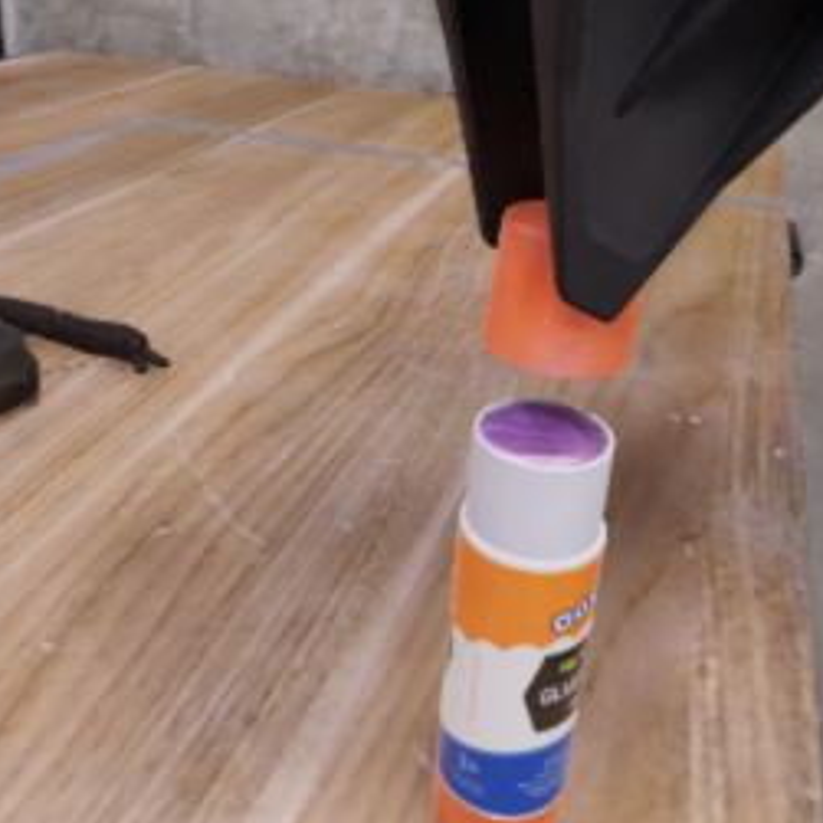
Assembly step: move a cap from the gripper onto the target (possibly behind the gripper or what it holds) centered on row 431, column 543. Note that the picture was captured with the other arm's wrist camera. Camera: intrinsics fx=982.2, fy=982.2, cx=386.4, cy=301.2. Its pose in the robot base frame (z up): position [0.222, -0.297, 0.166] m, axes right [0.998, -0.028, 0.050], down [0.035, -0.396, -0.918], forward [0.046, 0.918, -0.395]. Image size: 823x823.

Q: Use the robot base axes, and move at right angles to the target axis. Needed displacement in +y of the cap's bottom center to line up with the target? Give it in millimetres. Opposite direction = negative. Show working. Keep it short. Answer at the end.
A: Move right ≈ 0.1 mm, along [0.97, -0.24, 0.00]
Move away from the camera ≈ -13.9 mm, along [0.24, 0.97, 0.00]
y: 0.1 × -0.24 + -13.9 × 0.97 = -13.5 mm
Final answer: -13.5

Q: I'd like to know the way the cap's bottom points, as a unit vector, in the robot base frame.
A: [-0.07, -0.04, -1.00]

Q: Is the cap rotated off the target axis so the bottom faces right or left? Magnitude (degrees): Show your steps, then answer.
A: Bottom at (554, 347)
10 mm back along its center line: (563, 297)
If it were straight, that would be at (560, 297)
The difference has a component of 3.3 px right
At about 5.62 px/mm, that's 3.3 / 5.62 = 0.6 mm
Its upper end leans asin(0.6 / 10) = 3° that way, so its bottom points left
Final answer: 3° left

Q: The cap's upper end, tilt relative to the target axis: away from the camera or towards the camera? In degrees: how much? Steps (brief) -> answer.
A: Bottom at (554, 347)
10 mm back along its center line: (563, 297)
If it were straight, that would be at (560, 297)
The difference has a component of 1.1 px away from the camera
At about 2.08 px/mm, that's 1.1 / 2.08 = 0.5 mm
Its upper end leans asin(0.5 / 10) = 3° that way, so its bottom points towards the camera
Final answer: 3° away

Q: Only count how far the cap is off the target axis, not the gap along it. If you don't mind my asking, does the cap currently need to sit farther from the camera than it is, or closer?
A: closer

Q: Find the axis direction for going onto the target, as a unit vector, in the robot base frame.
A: [0.00, 0.00, -1.00]

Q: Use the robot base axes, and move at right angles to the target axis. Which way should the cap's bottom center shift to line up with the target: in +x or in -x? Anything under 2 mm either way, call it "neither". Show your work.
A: Move right ≈ 0.1 mm, along [0.97, -0.24, 0.00]
Move away from the camera ≈ -13.9 mm, along [0.24, 0.97, 0.00]
x: 0.1 × 0.97 + -13.9 × 0.24 = -3.2 mm
Final answer: -x

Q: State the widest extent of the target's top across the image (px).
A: 143

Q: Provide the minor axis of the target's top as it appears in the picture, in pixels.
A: 70

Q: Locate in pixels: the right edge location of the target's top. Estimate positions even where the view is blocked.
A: (615, 441)

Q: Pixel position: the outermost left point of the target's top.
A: (473, 420)

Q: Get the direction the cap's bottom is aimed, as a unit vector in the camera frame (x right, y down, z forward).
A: [-0.12, 0.93, 0.35]

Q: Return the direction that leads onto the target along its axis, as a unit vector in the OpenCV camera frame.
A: [-0.05, 0.92, 0.39]

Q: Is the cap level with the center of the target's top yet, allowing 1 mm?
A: no

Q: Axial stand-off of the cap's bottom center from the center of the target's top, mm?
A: 9.8 mm

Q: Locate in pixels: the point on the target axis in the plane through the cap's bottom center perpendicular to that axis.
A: (550, 381)

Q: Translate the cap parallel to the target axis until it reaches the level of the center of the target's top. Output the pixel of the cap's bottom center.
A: (547, 394)
